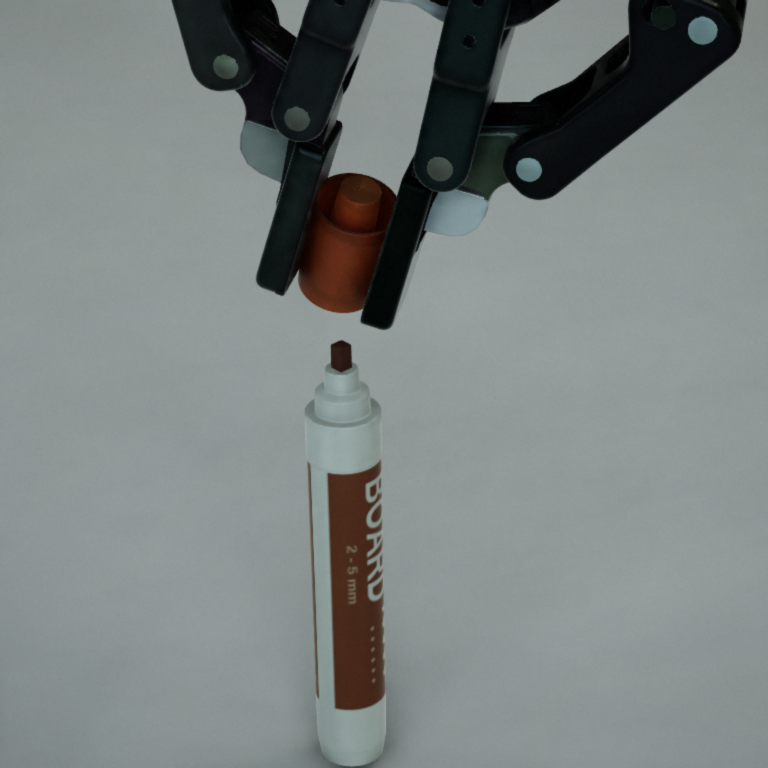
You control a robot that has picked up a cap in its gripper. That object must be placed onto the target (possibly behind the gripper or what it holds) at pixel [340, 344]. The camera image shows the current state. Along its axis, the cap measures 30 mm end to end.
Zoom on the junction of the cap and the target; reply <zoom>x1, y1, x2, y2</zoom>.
<zoom>170, 130, 440, 400</zoom>
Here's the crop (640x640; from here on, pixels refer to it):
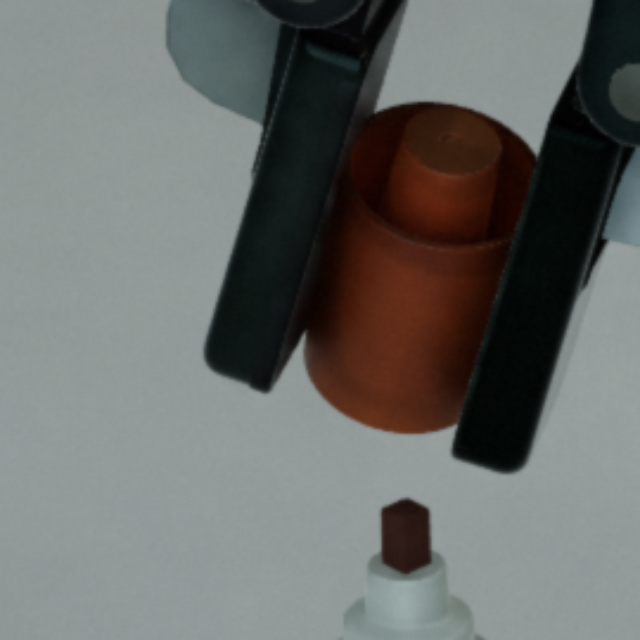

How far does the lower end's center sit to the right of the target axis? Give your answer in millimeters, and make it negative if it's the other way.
-0.4
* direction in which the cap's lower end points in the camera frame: [-0.18, 0.66, 0.73]
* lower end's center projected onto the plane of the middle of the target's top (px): x=400, y=507
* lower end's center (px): x=396, y=365

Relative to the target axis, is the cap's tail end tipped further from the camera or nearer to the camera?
nearer

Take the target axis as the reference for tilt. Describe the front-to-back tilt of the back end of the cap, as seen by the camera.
Leaning toward the camera

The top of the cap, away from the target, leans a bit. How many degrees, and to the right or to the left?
10.9° to the right

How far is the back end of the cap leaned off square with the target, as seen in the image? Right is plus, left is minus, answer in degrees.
10.9°
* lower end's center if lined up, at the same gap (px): x=401, y=366
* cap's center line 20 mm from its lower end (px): x=433, y=218
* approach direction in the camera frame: [0.02, 0.88, 0.47]
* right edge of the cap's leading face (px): x=490, y=375
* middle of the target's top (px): x=405, y=507
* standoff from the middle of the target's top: 15.1 mm
